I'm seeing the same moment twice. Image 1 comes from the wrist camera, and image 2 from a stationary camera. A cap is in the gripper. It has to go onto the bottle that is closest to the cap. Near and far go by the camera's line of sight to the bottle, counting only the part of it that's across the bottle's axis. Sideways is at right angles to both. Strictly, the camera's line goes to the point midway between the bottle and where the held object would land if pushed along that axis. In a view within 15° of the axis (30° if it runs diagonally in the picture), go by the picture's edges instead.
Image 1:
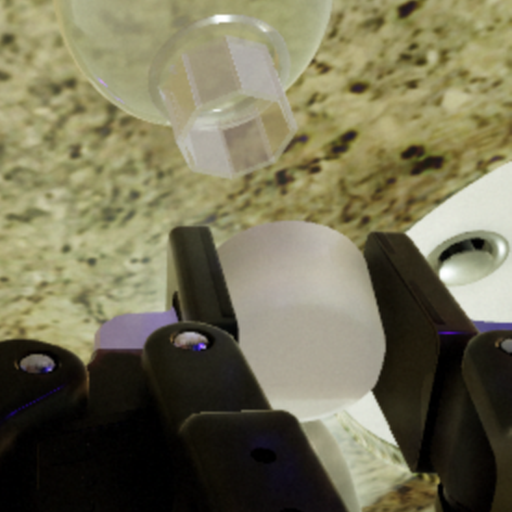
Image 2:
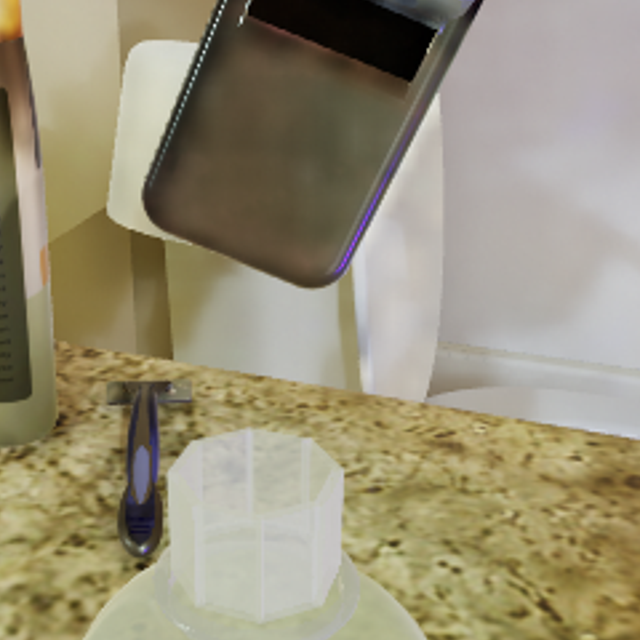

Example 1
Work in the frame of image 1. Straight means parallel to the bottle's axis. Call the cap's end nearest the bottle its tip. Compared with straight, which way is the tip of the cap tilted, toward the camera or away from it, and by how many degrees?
Away from the camera, 11°

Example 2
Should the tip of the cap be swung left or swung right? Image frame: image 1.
It should be swung left.

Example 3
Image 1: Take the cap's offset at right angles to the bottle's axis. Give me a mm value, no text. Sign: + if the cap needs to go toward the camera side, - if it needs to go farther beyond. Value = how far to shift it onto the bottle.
3.2
